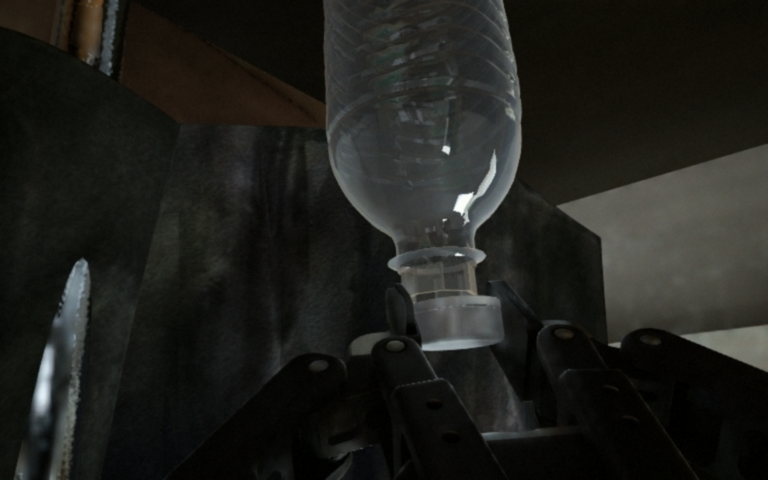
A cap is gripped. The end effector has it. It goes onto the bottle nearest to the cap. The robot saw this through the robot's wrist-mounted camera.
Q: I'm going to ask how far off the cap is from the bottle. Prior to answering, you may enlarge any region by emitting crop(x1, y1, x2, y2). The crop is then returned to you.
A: crop(380, 220, 550, 390)
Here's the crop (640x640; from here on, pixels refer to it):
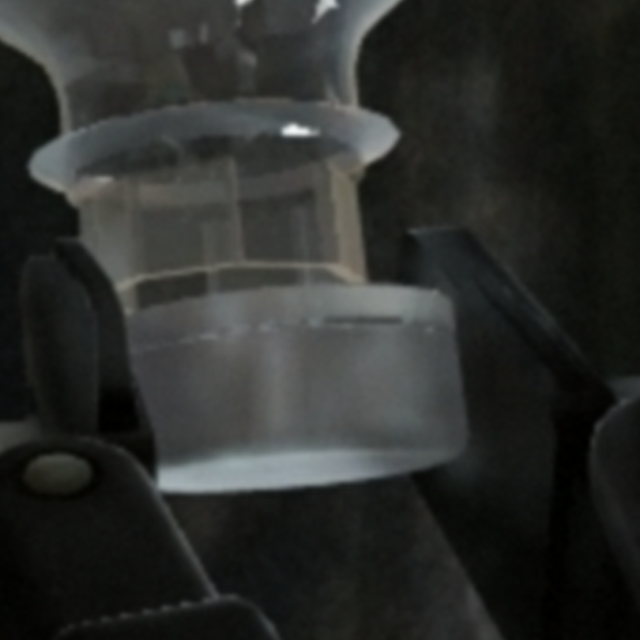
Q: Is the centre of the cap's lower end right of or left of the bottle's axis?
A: right
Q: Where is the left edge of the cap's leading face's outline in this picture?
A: [97, 336]
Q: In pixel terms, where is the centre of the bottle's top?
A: [227, 291]
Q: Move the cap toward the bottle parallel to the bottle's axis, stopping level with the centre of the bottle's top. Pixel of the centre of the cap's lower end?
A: [268, 281]
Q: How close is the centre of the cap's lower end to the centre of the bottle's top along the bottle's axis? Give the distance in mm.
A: 3.2 mm
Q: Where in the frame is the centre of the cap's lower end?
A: [272, 320]
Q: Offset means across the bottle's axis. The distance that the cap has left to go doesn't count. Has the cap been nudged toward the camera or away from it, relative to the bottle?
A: Toward it
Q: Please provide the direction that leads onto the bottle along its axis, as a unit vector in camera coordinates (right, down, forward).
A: [-0.06, -0.95, 0.30]
